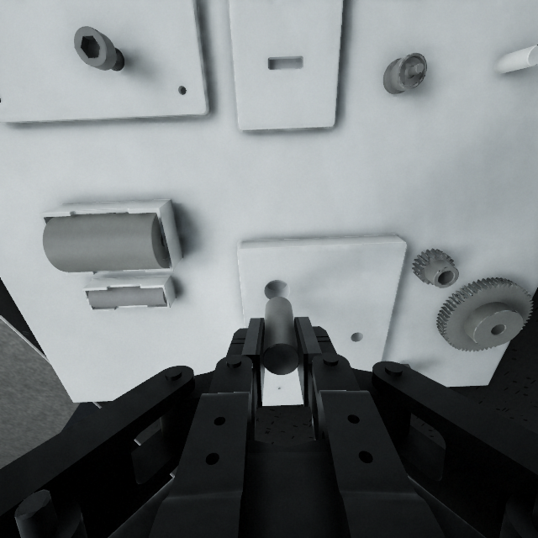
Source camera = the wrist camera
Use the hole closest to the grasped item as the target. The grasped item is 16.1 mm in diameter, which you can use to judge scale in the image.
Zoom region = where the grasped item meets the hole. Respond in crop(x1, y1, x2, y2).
crop(190, 250, 370, 430)
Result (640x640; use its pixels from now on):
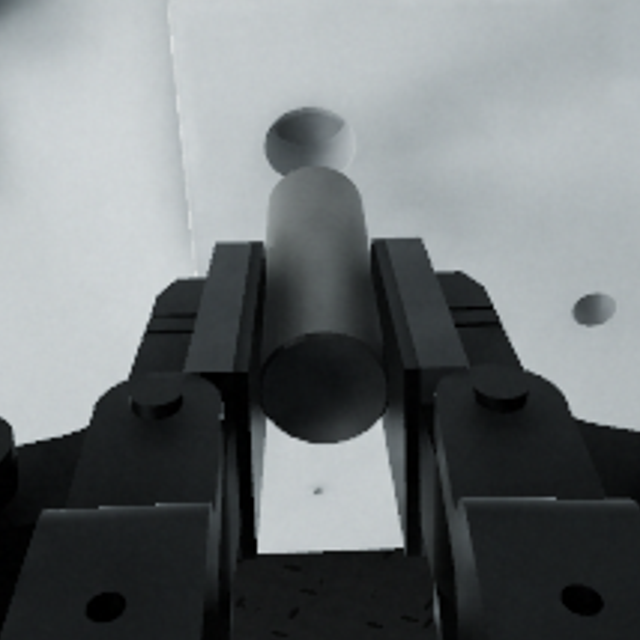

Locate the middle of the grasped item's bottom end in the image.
(315, 208)

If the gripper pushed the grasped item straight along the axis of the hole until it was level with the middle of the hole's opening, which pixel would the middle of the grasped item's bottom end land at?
(309, 147)

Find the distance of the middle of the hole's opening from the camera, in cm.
17.7 cm

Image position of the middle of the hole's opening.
(309, 146)

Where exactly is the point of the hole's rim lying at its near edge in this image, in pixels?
(306, 107)

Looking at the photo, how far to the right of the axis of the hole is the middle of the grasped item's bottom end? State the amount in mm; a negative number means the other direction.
0

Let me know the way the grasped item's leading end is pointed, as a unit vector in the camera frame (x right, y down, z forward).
[0.01, -0.31, 0.95]

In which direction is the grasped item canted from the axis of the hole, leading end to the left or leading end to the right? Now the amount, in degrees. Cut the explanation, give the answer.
1 degree right

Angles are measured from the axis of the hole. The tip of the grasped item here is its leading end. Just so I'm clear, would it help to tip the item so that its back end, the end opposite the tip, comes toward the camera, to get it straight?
No

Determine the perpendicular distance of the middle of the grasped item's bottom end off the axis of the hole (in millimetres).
0
